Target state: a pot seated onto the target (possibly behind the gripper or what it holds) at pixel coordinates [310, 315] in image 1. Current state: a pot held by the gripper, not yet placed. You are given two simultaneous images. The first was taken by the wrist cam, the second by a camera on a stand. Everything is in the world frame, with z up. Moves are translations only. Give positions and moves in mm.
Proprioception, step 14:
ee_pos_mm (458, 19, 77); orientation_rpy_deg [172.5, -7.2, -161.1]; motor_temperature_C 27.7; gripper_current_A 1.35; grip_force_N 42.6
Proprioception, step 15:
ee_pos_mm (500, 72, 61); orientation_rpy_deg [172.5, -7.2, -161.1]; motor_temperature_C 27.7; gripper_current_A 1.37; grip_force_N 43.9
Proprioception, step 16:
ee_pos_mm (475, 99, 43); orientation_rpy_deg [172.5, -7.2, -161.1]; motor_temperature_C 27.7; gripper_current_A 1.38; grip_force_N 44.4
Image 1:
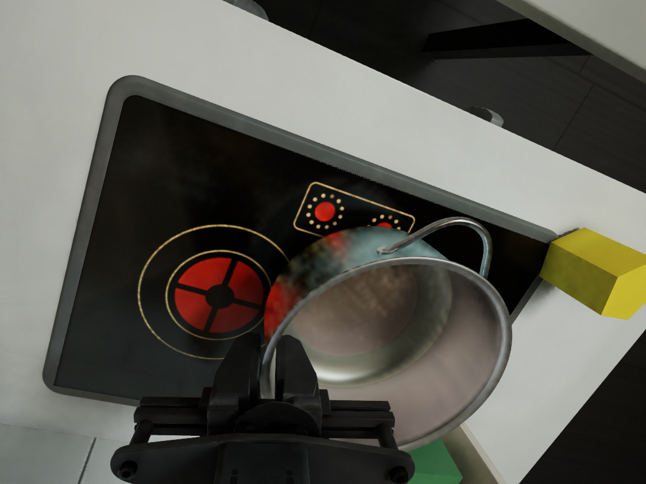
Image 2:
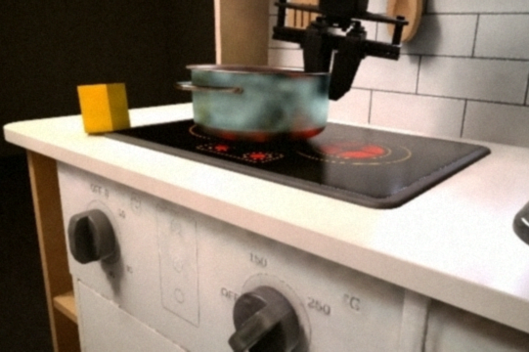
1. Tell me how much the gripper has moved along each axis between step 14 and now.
(17, 80, -34)
